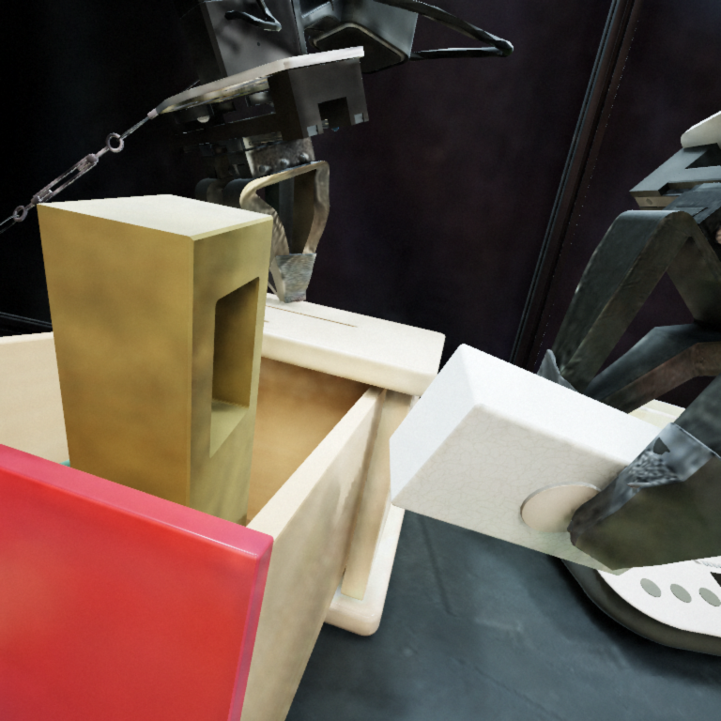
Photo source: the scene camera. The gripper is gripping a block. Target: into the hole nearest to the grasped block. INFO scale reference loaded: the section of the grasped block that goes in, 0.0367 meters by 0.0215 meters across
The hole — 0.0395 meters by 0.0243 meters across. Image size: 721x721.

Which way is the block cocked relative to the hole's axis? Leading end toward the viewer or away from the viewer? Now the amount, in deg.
toward, 18°
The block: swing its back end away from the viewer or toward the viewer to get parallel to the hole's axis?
toward
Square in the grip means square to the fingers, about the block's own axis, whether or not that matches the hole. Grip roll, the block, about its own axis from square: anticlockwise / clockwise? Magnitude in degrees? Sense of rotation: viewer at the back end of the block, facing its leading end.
anticlockwise, 18°
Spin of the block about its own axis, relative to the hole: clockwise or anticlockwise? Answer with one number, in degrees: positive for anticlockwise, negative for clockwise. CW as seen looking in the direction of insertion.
+11
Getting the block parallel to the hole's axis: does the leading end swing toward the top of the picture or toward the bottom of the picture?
down
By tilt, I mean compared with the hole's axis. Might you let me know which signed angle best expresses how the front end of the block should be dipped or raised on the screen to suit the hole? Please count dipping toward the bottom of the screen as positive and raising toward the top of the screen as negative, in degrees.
+7°
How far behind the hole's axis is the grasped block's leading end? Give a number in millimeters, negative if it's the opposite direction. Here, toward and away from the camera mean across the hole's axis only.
-1.1
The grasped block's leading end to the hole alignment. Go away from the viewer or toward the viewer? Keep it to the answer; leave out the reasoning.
away
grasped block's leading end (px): (424, 424)
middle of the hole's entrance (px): (235, 365)
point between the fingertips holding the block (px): (538, 501)
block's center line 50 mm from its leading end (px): (592, 486)
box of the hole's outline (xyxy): [209, 275, 259, 460]
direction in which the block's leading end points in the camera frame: [-0.91, -0.36, -0.23]
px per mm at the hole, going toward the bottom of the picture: 4.1
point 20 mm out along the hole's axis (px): (314, 383)
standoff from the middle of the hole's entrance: 47.5 mm
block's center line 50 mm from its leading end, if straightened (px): (643, 476)
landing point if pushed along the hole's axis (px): (230, 379)
